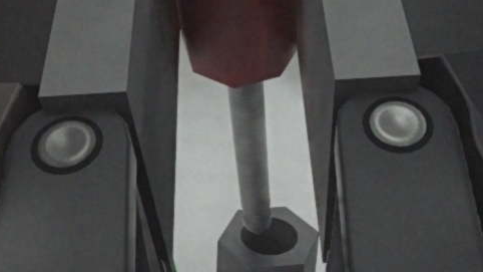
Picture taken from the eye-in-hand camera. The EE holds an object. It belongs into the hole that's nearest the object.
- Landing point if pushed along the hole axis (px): [257, 237]
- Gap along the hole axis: 0.19 cm
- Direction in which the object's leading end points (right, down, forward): [0.02, 0.65, 0.76]
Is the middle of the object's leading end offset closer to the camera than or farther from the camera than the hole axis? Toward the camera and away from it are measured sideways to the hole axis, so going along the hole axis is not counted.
Closer
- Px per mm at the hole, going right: 5.5
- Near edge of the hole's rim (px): [268, 255]
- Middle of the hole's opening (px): [269, 235]
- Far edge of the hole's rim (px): [270, 217]
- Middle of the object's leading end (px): [257, 228]
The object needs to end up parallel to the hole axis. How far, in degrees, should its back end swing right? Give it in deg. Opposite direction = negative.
4
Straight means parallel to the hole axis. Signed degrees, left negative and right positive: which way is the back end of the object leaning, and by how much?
-4°
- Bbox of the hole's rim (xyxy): [240, 217, 297, 255]
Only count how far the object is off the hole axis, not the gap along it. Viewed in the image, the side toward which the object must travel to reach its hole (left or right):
Right
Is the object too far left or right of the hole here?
left
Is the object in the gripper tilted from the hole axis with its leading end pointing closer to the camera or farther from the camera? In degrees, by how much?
Farther, 24 degrees
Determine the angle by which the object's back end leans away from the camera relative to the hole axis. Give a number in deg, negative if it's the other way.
-24
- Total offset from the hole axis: 0.22 cm
